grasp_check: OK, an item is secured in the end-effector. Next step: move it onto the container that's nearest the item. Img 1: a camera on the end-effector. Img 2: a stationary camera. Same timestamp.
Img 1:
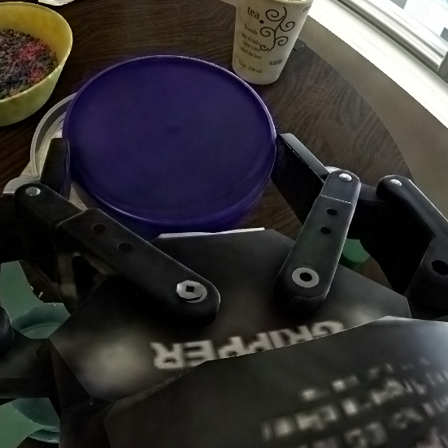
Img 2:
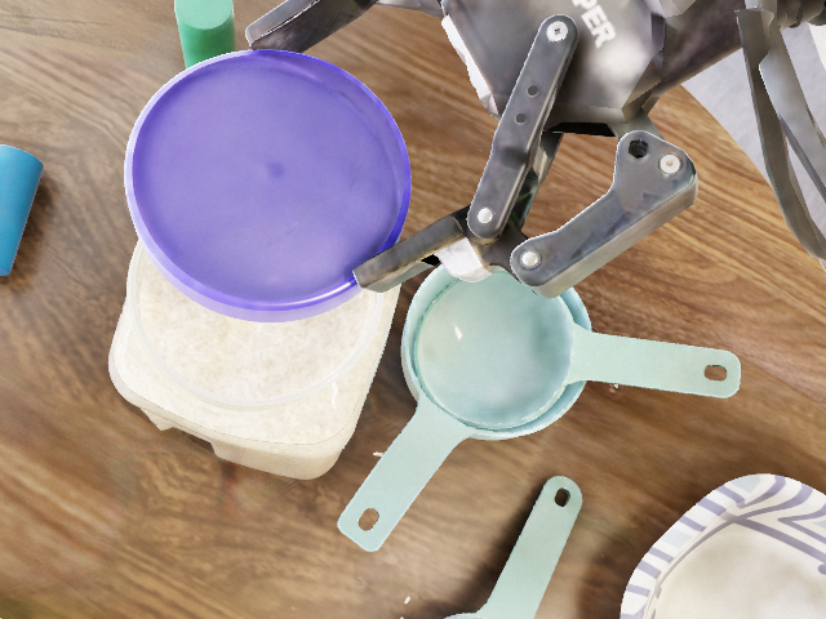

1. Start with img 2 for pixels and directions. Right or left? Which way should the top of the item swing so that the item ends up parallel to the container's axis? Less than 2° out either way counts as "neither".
neither
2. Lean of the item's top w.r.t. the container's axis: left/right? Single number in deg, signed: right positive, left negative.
1
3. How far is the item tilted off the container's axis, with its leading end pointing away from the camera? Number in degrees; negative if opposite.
0
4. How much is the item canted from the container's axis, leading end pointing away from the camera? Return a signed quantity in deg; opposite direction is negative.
0
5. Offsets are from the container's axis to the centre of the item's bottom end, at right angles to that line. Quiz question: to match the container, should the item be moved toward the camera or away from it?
Toward it
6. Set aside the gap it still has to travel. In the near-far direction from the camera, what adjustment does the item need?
Move it nearer the camera.
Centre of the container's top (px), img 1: (116, 143)
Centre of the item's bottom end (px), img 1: (169, 147)
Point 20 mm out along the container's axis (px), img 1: (115, 117)
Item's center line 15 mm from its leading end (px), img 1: (172, 126)
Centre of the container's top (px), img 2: (258, 281)
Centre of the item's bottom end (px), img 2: (270, 190)
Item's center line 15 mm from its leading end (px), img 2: (270, 172)
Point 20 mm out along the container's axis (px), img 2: (256, 263)
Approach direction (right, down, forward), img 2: [-0.13, 0.26, 0.96]
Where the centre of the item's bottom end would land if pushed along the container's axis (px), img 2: (271, 206)
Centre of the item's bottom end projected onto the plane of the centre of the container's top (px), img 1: (167, 165)
